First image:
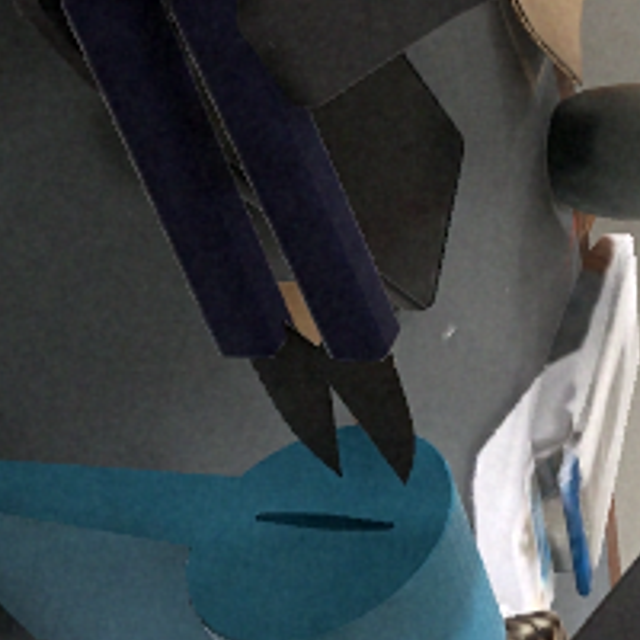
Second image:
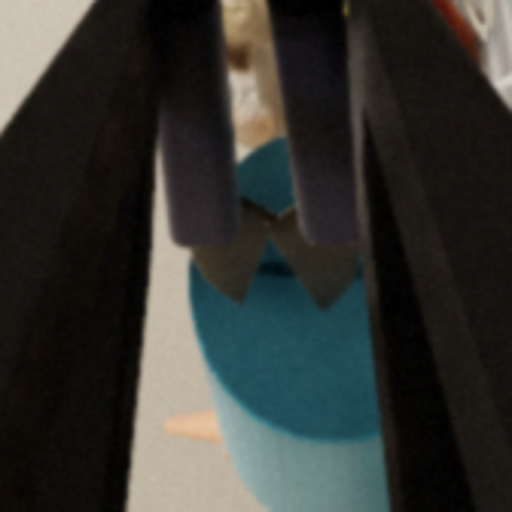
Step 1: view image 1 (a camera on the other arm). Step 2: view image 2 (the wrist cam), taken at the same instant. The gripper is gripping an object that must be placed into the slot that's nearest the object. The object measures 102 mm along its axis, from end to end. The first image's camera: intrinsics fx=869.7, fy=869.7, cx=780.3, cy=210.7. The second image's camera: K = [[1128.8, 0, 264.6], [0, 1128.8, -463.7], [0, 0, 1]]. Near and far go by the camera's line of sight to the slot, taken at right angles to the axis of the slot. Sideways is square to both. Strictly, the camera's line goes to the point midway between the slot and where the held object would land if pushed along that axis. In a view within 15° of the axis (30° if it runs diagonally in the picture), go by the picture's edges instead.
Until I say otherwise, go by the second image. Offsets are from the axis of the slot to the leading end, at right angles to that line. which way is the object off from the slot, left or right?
left
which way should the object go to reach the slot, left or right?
right
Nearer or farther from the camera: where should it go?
farther
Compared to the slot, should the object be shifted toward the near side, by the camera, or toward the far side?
Toward the far side, 5 mm.
